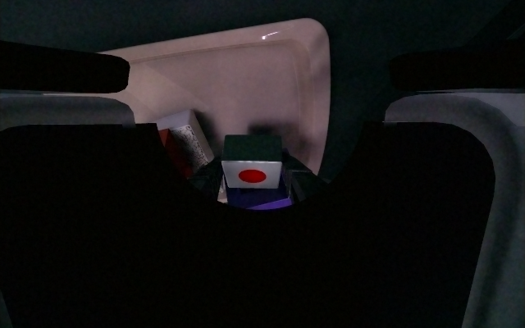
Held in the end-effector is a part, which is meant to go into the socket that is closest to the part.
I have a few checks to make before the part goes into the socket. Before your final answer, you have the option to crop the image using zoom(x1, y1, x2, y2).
zoom(190, 110, 300, 220)
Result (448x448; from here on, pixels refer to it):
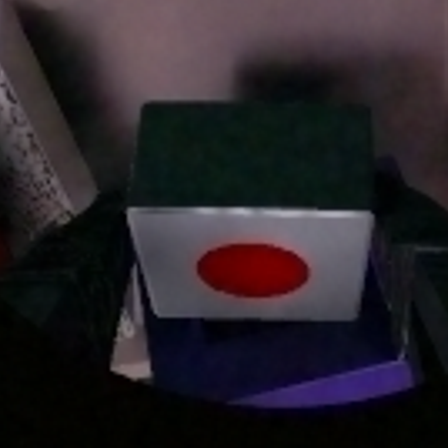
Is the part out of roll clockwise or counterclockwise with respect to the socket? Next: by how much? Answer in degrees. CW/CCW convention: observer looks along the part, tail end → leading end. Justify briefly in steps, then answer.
Across its leading end, its midline runs from x=160, y=270 to x=357, y=273
Matched to the socket, that would run from x=160, y=292 to x=354, y=252
So it's rolled about 14° clockwise
Final answer: clockwise, 14 degrees
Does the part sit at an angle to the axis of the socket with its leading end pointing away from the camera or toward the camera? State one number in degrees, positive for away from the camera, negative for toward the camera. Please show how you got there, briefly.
If it were straight, the part would be seen about 30° from end-on
It's seen about 30° from end-on
Its tail end leans 30 - 30 = 0°
Final answer: 0
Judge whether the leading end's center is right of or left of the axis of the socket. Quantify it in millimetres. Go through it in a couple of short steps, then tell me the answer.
Leading end at x=258, y=272, socket at x=286, y=271
Gap along the axis ≈ 1.3 mm
Pushed straight in, it lands at x=259, y=275
Its miss has a component of 26.8 px left
Scale that way ≈ 5.32 px/mm
Offset = 26.8 / 5.32 = 5.0 mm
Final answer: left, 5.0 mm
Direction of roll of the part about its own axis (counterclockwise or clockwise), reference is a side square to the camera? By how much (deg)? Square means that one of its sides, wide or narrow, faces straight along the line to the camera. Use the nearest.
clockwise, 7 degrees
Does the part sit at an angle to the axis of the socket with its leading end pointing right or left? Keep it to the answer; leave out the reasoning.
left
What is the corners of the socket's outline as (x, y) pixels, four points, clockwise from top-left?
x=177, y=246, x=369, y=201, x=401, y=297, x=195, y=347
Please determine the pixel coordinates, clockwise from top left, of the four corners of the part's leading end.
x=165, y=225, x=357, y=227, x=358, y=322, x=154, y=319
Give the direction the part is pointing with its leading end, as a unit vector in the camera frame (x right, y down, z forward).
[0.01, 0.55, 0.84]
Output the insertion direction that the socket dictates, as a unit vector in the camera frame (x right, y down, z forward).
[0.08, 0.53, 0.84]
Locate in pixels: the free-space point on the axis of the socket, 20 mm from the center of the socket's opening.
x=275, y=214
